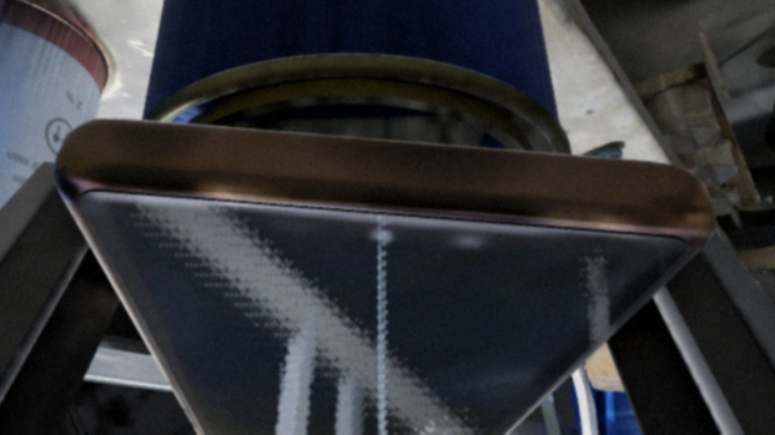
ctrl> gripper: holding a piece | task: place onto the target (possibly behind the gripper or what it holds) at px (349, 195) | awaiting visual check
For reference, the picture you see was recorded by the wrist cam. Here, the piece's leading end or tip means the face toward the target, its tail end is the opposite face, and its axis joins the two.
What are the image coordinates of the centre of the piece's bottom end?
[351, 364]
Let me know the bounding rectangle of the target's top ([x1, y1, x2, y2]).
[129, 68, 573, 262]
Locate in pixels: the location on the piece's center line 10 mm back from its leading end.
[348, 410]
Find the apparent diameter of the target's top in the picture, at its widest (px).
445
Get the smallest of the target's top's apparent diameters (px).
193
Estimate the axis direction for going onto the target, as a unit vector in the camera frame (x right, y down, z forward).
[0.00, -0.89, 0.46]
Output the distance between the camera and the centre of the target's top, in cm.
16.0 cm
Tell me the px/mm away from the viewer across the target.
1.6
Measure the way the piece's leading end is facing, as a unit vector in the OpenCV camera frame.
[0.06, -0.80, 0.60]
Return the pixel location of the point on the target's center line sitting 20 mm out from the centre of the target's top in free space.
[349, 269]
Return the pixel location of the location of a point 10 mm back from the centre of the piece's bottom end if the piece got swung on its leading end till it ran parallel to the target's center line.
[351, 412]
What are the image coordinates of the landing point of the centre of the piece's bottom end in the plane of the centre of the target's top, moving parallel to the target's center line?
[351, 192]
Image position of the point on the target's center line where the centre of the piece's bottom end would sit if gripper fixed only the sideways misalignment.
[349, 365]
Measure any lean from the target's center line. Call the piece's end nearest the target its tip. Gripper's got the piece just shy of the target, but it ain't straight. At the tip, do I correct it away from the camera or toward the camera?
Toward
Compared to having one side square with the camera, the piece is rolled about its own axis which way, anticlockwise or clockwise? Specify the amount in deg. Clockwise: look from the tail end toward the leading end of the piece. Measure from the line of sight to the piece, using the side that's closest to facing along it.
2 degrees clockwise
